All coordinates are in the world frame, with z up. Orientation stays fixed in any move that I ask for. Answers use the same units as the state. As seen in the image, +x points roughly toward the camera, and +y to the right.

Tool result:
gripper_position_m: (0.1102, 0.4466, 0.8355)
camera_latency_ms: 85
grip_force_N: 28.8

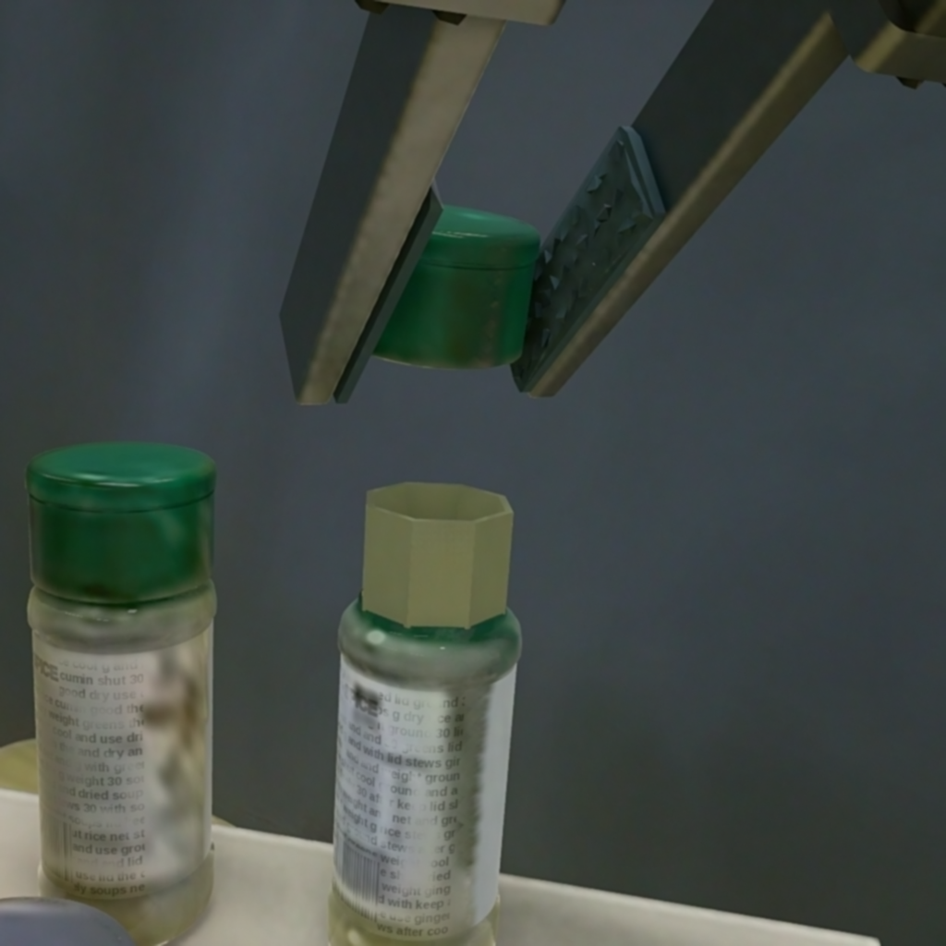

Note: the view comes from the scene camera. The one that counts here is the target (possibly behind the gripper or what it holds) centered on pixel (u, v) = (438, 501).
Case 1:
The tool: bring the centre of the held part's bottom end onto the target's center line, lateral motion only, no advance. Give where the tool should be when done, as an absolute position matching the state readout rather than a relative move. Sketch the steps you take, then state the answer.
Now at (0.1102, 0.4466, 0.8355)
Move by (0.0039, 0.0031, 0.0000)
x: 0.1102 + 0.0039 = 0.1141
y: 0.4466 + 0.0031 = 0.4497
z: 0.8355 + 0.0000 = 0.8355
Answer: (0.1141, 0.4497, 0.8355)
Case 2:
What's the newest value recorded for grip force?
28.8 N
